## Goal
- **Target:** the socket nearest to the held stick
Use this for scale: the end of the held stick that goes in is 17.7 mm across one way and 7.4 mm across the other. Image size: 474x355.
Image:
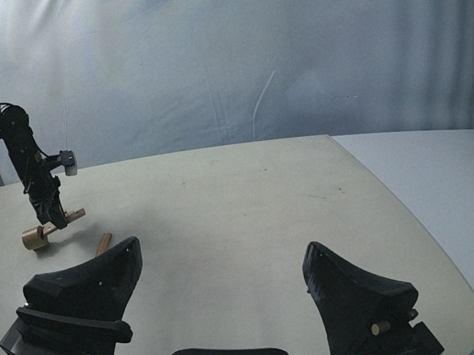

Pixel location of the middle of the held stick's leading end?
(43, 233)
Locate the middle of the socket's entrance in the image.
(42, 235)
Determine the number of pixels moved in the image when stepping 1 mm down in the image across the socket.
0.5
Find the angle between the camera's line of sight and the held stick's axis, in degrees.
71 deg
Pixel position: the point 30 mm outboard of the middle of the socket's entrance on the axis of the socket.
(52, 231)
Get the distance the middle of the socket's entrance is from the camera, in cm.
53.2 cm
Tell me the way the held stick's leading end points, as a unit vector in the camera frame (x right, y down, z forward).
[-0.75, 0.41, -0.52]
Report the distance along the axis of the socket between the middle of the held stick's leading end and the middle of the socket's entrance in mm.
Hard to tell at this size: roughly 0 to 52 mm. A closer look would settle it.
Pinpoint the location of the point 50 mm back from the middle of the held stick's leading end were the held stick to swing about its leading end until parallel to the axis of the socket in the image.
(61, 226)
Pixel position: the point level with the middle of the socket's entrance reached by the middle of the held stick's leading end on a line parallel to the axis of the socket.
(42, 233)
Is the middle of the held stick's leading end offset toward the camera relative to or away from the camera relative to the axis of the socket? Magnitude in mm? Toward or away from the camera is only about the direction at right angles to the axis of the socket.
Unclear from this view: somewhere between 4.0 mm toward and 15.0 mm away. I'd look again from closer, or from another side.
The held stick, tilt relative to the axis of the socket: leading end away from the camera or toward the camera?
Toward
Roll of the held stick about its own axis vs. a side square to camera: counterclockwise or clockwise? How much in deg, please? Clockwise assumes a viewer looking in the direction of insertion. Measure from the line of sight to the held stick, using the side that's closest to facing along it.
Hard to tell from this view: somewhere between 15 deg counterclockwise and 70 deg counterclockwise. I'd look again from closer, or from another side.
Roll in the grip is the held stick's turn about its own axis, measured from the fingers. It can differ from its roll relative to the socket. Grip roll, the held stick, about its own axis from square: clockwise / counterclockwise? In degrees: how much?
Hard to tell from this view: somewhere between 34 deg clockwise and 21 deg counterclockwise. A closer look or another angle would help.
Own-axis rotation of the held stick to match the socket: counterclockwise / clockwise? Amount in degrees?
Can't tell exactly from this view: somewhere between 41 deg clockwise and 14 deg counterclockwise. I'd look again from closer, or from another side.
